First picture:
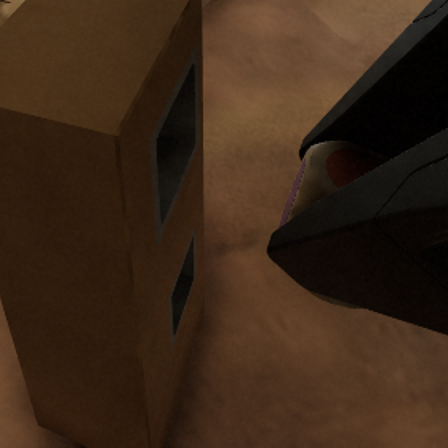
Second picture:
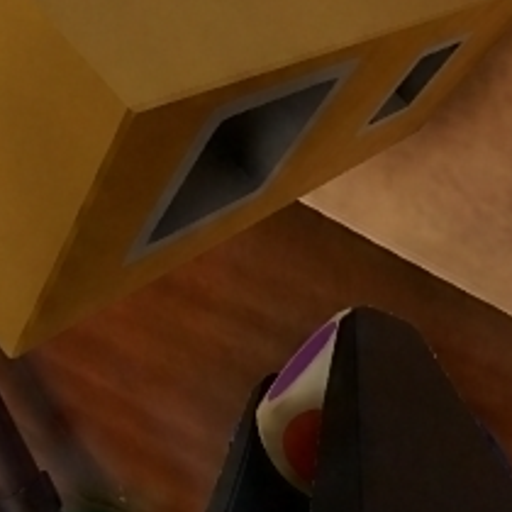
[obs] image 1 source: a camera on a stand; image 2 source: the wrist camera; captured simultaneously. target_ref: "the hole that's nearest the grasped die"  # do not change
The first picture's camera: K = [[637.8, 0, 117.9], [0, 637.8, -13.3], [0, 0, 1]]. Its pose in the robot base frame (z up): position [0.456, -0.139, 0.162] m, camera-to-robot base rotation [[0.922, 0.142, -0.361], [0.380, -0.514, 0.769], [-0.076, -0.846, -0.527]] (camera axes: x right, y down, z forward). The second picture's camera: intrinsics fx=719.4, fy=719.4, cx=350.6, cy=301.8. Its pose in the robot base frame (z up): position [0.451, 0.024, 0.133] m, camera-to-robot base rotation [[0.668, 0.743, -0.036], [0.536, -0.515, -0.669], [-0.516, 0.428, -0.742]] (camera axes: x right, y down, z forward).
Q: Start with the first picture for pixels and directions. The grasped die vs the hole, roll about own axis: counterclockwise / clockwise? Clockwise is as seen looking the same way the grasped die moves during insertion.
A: Clockwise
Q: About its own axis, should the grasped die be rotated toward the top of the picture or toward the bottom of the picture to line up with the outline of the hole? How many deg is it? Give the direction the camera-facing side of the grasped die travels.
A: Down, 10 degrees
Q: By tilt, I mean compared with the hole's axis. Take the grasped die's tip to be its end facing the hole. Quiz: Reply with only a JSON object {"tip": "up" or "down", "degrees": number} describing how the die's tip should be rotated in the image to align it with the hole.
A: {"tip": "down", "degrees": 10}
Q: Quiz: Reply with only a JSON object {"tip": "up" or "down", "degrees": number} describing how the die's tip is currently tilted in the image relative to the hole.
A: {"tip": "up", "degrees": 10}
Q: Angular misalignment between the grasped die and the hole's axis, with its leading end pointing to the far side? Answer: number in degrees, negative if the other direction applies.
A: -7
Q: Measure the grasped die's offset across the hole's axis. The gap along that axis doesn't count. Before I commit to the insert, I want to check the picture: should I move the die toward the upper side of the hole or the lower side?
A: Move it toward the upper side in the picture.
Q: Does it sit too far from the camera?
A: No.
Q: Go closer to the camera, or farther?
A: Farther.
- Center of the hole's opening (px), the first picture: (178, 141)
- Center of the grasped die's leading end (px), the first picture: (291, 196)
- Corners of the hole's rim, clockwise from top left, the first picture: (194, 59), (195, 143), (161, 228), (155, 140)
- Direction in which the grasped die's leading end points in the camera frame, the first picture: [-0.90, -0.33, 0.28]
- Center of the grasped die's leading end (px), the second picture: (301, 359)
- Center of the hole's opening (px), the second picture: (243, 160)
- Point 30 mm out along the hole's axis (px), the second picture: (384, 317)
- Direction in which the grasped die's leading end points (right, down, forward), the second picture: [-0.74, -0.66, -0.14]
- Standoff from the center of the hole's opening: 26.5 mm
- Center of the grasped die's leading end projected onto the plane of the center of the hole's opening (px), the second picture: (181, 225)
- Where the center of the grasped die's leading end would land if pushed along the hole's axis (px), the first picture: (159, 162)
